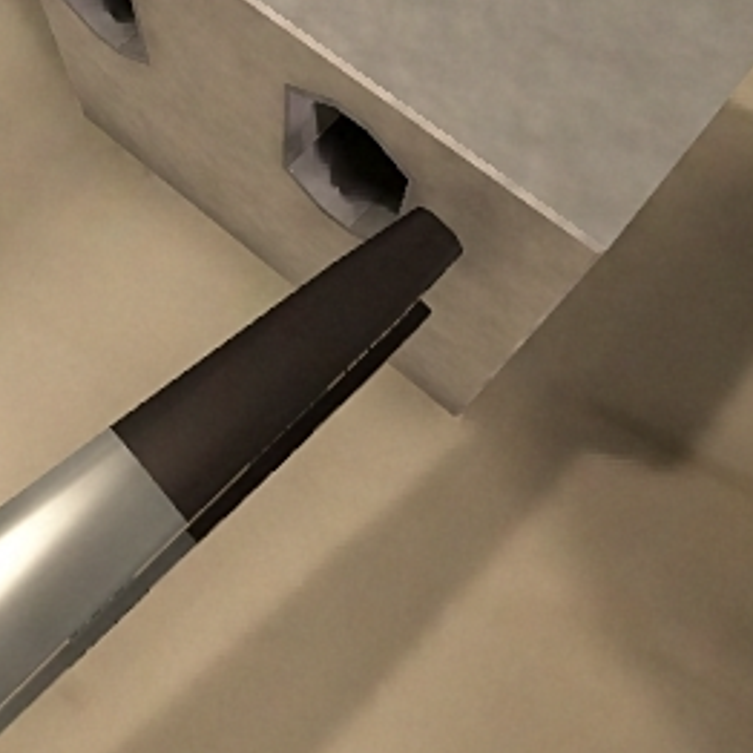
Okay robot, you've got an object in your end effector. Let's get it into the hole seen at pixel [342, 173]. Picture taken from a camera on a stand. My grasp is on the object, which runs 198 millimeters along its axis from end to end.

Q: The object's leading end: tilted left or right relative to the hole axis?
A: right
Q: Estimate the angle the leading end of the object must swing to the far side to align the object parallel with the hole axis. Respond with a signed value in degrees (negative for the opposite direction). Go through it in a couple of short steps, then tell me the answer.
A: If it were straight, the object would be seen about 66° from end-on
It's seen about 65° from end-on
Its back end leans 66 - 65 = 1° to the near side, so its leading end points to the far side
Final answer: -1
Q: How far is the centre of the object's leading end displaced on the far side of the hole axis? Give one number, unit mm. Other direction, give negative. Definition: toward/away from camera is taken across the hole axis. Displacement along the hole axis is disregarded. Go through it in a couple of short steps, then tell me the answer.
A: Leading end at (424, 264), hole at (342, 173)
Gap along the axis ≈ 4.0 mm
Pushed straight in, it lands at (452, 233)
Its miss has a component of 29.8 px to the near side
Scale that way ≈ 4.63 px/mm
Offset = 29.8 / 4.63 = 6.4 mm
Final answer: -6.4
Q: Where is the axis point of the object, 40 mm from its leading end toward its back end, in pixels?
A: (51, 578)
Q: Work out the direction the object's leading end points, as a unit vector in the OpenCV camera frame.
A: [0.75, -0.59, 0.29]
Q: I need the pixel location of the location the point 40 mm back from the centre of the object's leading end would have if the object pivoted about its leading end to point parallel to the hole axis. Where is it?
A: (101, 631)
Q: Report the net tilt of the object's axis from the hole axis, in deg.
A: 8 degrees
